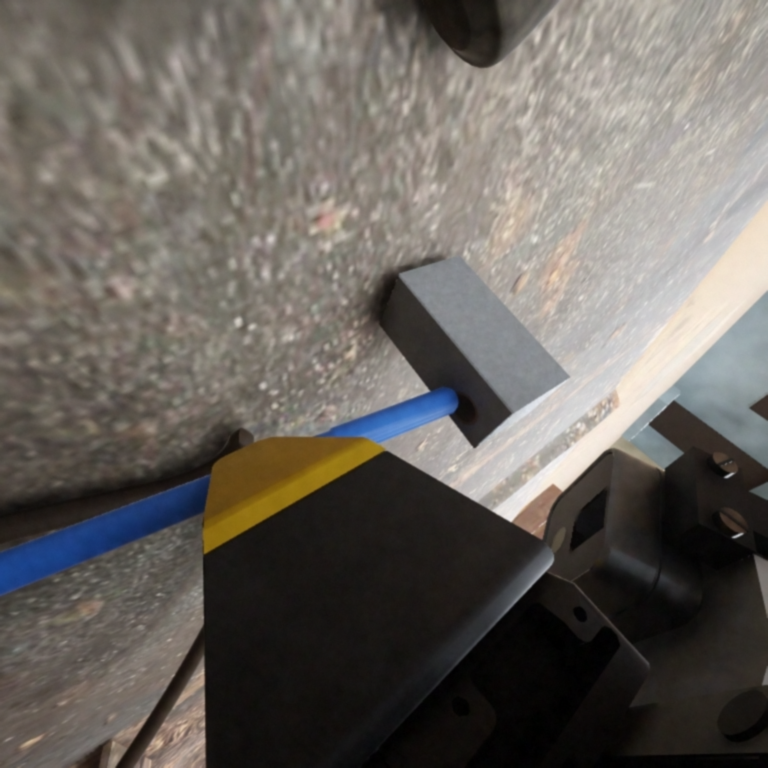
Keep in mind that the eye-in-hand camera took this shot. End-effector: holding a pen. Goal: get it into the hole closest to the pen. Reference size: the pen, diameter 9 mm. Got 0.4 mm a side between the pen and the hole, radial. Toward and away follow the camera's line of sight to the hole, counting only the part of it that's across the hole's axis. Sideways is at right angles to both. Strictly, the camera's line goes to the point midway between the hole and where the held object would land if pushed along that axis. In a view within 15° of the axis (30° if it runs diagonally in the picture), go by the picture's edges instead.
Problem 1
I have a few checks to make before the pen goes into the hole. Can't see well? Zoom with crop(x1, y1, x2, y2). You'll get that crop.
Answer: crop(370, 320, 510, 460)
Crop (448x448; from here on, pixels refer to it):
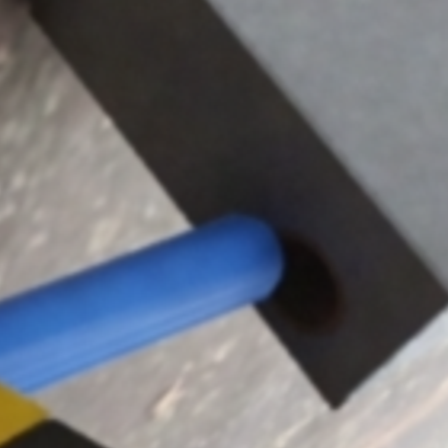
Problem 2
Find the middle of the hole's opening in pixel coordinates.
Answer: [300, 283]
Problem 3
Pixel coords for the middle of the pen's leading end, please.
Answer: [260, 251]
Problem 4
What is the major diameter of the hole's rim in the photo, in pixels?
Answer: 100 px
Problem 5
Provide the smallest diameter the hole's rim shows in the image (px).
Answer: 61 px
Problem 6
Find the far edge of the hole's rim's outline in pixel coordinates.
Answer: [273, 296]
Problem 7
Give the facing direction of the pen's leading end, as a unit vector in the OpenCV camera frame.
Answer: [0.85, -0.28, 0.45]
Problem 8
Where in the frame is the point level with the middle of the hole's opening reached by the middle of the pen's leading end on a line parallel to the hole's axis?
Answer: [269, 246]
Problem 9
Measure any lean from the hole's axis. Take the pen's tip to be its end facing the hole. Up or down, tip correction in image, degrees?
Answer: Up 6°
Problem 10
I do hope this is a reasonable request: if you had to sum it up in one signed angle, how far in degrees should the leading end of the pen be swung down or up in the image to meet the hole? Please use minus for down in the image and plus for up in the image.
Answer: +6°
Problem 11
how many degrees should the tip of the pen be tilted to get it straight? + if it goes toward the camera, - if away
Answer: -2°
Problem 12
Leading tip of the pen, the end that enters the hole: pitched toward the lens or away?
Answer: Toward the lens
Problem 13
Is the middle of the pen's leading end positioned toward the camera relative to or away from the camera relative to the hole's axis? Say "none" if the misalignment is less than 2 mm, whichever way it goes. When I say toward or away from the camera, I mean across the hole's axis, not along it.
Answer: none
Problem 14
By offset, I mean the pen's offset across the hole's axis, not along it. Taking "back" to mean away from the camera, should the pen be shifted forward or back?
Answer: forward
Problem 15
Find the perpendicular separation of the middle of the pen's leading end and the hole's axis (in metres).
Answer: 0.0050 m
